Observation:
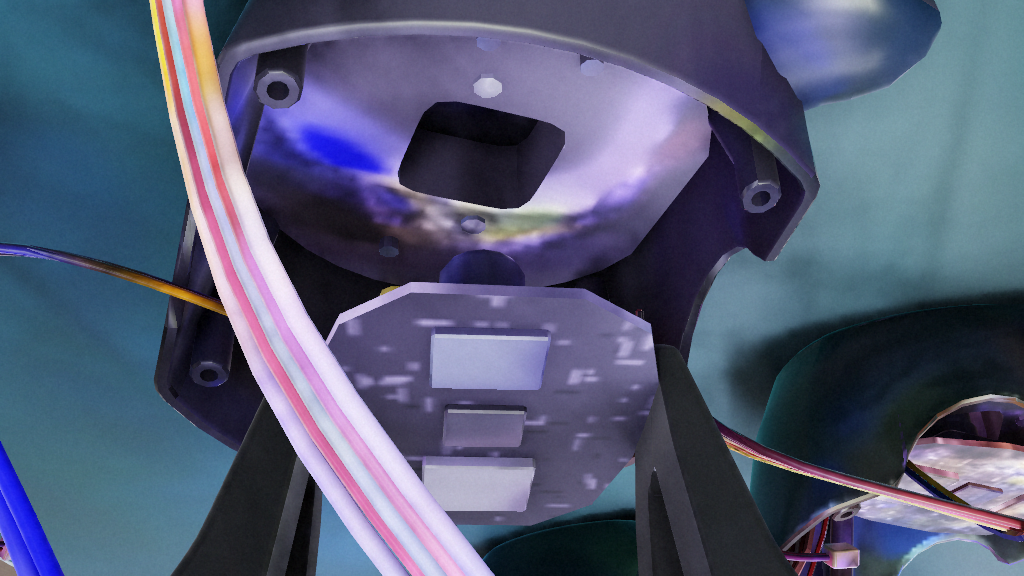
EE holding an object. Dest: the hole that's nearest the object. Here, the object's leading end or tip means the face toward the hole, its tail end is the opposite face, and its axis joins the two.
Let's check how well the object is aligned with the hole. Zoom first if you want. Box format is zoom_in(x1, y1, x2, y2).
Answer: zoom_in(220, 36, 760, 576)
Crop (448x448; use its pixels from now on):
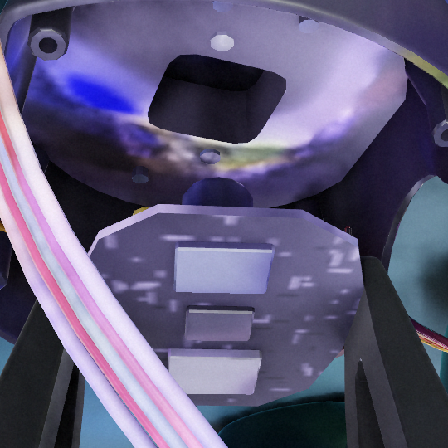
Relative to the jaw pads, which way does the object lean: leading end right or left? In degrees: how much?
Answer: 0°
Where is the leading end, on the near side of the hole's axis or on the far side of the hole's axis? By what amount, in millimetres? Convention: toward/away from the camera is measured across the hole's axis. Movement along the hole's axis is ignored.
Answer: 5 mm to the far side
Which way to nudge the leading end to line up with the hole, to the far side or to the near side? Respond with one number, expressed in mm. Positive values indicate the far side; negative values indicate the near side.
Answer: -5
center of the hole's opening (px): (215, 101)
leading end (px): (217, 194)
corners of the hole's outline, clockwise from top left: (174, 48), (295, 76), (251, 147), (140, 125)
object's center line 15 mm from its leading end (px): (217, 272)
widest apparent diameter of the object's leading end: 71 px
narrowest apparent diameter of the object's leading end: 39 px
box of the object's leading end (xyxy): [182, 173, 252, 213]
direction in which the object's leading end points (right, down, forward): [-0.02, -0.84, 0.55]
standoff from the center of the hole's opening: 16 mm
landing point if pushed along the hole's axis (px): (216, 119)
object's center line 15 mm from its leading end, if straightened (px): (217, 272)
